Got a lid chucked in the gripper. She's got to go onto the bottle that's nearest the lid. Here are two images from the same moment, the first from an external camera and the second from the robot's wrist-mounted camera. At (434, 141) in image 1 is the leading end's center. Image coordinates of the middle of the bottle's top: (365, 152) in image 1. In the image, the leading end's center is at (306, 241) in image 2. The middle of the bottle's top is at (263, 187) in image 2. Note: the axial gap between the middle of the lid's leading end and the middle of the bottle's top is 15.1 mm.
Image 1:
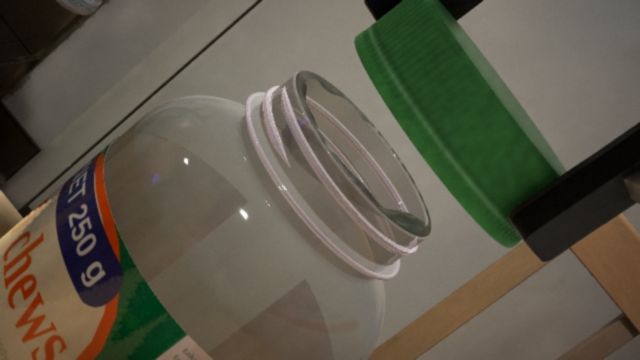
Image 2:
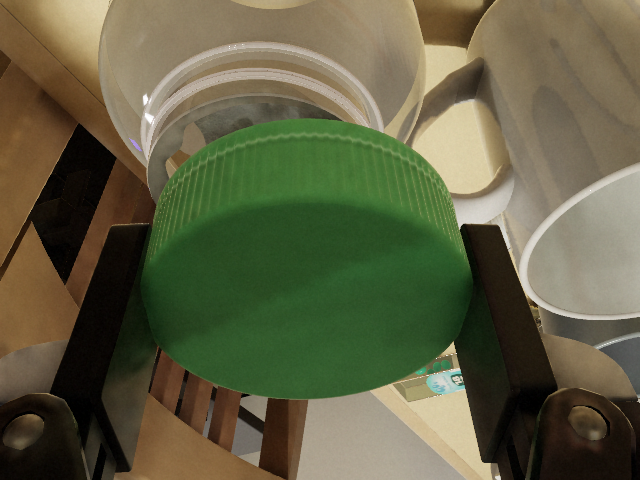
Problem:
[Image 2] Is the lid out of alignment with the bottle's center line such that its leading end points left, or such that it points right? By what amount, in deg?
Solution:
Right, 1°
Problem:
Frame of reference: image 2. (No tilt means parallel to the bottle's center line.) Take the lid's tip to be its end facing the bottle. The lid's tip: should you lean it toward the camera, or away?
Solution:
toward
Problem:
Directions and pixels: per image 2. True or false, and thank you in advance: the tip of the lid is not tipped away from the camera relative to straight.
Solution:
False
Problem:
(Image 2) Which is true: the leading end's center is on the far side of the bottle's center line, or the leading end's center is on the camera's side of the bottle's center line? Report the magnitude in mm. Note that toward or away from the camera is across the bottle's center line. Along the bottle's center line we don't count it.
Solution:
0 mm
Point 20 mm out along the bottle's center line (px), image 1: (432, 99)
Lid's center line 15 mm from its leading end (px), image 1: (488, 101)
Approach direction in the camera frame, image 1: [-0.75, 0.59, 0.29]
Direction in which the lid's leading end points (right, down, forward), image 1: [-0.78, 0.58, 0.22]
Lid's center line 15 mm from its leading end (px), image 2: (307, 300)
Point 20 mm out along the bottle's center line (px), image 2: (262, 262)
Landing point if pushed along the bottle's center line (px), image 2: (303, 186)
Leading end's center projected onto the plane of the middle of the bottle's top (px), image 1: (382, 181)
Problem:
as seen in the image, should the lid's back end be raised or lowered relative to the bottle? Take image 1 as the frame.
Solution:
it should be raised.
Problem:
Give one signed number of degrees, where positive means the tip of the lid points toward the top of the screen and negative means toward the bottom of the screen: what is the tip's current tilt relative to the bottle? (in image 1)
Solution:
2
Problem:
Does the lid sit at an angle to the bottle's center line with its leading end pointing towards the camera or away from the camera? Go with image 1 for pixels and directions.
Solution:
Towards
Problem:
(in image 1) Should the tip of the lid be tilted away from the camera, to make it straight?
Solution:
Yes
